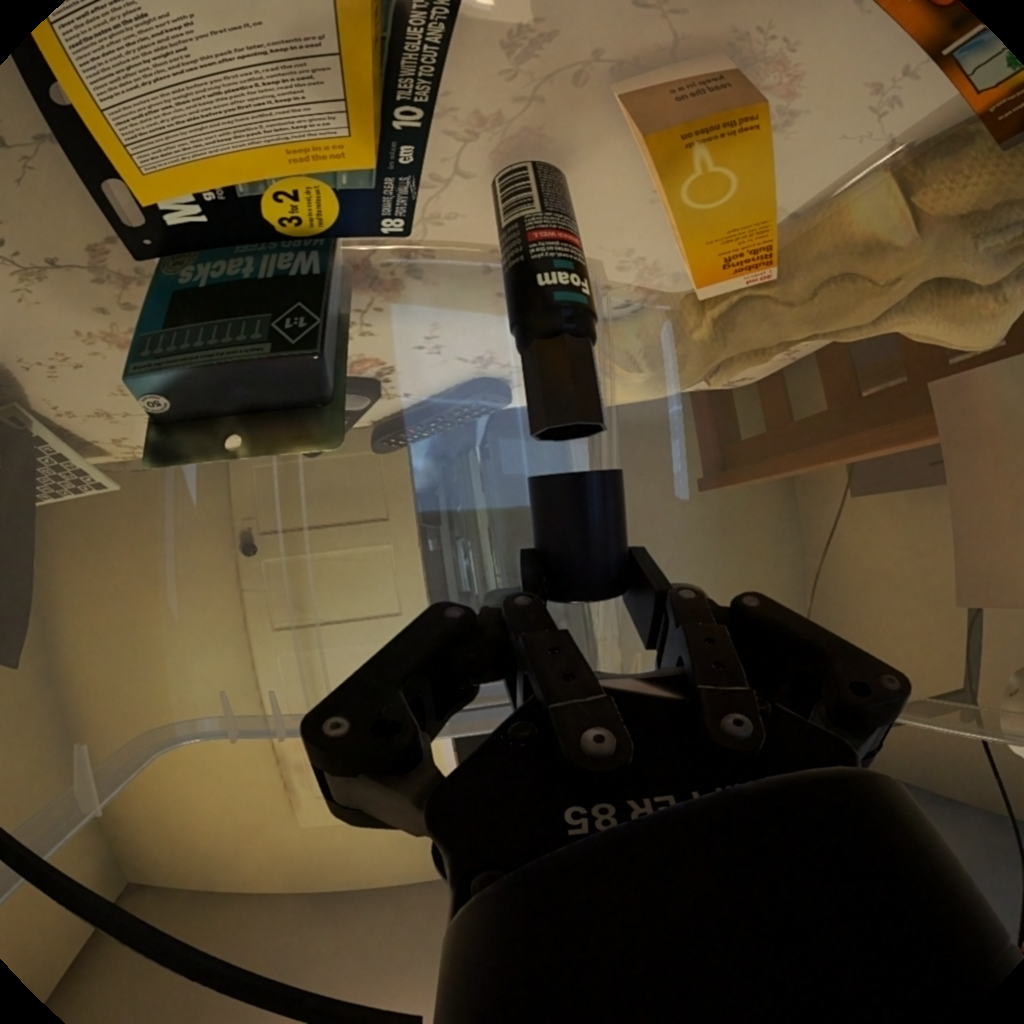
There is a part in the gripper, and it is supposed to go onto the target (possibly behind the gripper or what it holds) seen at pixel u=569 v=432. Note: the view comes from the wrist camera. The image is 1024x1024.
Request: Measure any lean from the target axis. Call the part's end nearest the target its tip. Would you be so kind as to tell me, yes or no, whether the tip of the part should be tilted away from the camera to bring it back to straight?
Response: Yes

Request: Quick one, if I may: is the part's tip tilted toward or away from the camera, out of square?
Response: Toward

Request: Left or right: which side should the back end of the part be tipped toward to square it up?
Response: Right
